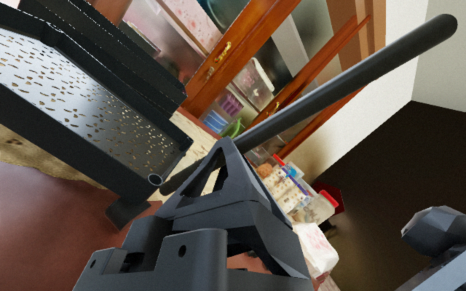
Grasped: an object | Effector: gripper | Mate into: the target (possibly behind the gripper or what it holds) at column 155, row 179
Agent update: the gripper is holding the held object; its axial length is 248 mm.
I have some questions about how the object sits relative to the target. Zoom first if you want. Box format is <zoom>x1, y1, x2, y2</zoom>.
<zoom>110, 130, 210, 230</zoom>
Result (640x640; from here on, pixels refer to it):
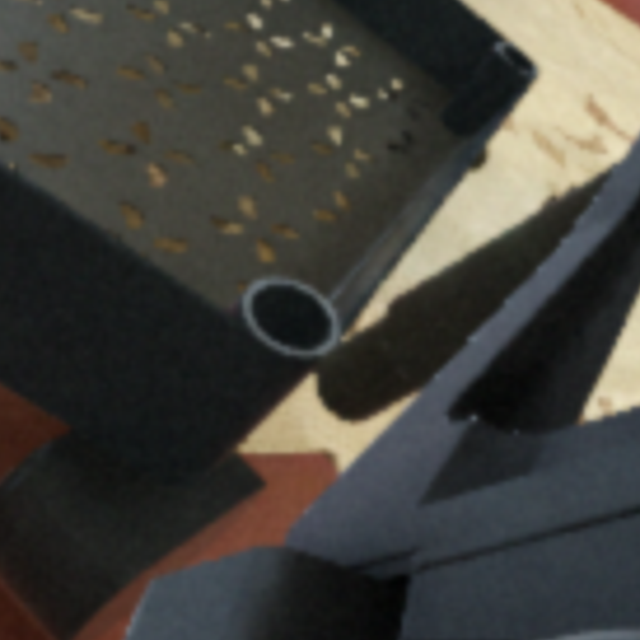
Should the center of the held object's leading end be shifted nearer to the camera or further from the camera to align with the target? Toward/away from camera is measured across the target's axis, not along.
further
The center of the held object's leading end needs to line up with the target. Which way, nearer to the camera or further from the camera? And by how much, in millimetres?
9.2 mm further
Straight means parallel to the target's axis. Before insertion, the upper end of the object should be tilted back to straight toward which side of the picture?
Left
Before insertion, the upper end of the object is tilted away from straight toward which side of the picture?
Right
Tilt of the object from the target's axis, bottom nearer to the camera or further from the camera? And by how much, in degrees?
6.6° further
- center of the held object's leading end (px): [347, 385]
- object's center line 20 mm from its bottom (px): [436, 333]
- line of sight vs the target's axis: 51.0°
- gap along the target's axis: 3.3 mm
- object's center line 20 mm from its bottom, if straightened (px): [421, 306]
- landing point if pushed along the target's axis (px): [336, 397]
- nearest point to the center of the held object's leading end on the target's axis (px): [303, 304]
